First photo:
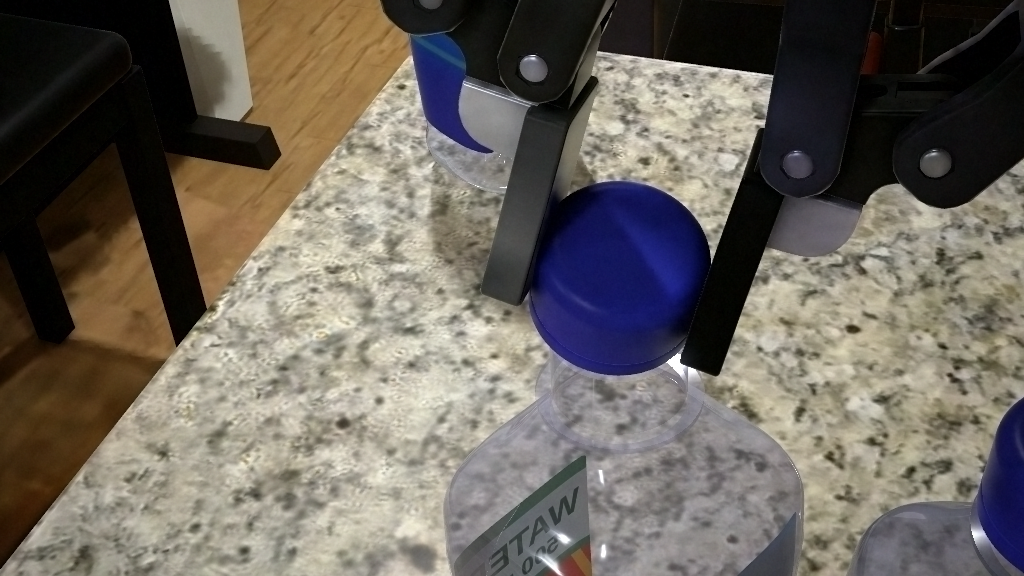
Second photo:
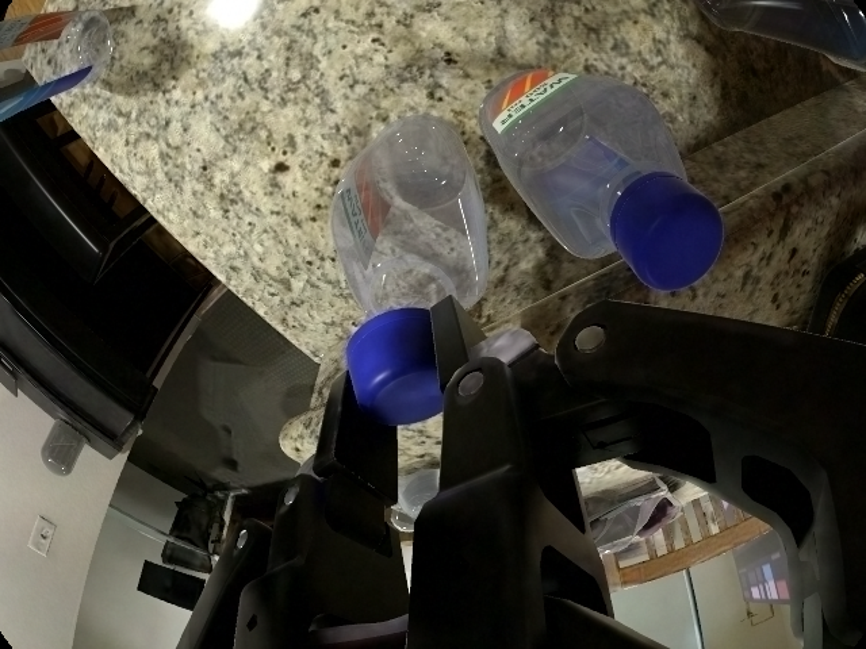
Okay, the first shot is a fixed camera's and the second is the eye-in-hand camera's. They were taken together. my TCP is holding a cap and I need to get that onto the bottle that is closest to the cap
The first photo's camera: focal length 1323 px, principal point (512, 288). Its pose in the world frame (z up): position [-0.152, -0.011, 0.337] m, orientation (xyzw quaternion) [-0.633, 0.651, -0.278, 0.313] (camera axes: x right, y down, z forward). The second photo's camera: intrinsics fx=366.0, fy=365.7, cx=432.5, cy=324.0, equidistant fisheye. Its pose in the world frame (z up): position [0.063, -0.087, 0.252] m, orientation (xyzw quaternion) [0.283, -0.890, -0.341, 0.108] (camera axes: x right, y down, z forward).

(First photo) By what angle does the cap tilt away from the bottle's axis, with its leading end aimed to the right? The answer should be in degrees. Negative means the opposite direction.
-7.9
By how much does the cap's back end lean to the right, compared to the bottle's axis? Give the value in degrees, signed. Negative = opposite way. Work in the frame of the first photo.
7.9
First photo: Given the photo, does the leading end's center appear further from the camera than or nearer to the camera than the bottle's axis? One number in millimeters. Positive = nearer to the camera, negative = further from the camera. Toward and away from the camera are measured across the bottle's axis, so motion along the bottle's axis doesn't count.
-1.1
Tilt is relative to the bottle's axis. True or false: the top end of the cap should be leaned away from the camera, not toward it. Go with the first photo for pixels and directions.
True
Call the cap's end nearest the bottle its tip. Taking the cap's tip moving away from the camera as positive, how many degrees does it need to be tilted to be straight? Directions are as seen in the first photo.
-17.8°
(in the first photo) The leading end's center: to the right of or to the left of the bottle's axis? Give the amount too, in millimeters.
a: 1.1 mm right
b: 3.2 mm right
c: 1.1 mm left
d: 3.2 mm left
c
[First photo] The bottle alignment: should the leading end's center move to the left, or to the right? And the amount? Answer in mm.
1.1 mm right
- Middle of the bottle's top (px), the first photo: (618, 332)
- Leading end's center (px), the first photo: (612, 300)
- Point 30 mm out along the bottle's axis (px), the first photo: (618, 201)
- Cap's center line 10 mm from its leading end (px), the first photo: (620, 271)
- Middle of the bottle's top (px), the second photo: (405, 330)
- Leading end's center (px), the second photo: (398, 347)
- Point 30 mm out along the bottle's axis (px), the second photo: (398, 414)
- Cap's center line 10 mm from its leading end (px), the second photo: (408, 374)
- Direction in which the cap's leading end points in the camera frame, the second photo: [-0.32, -0.69, 0.65]
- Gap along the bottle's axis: 6.9 mm
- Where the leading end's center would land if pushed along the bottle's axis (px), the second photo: (400, 330)
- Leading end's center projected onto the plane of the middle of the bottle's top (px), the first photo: (612, 328)
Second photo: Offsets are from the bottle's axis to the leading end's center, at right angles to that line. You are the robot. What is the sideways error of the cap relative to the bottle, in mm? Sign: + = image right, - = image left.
-1.5 mm
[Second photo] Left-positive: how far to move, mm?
-1.5 mm
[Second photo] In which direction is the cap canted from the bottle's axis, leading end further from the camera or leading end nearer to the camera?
Nearer
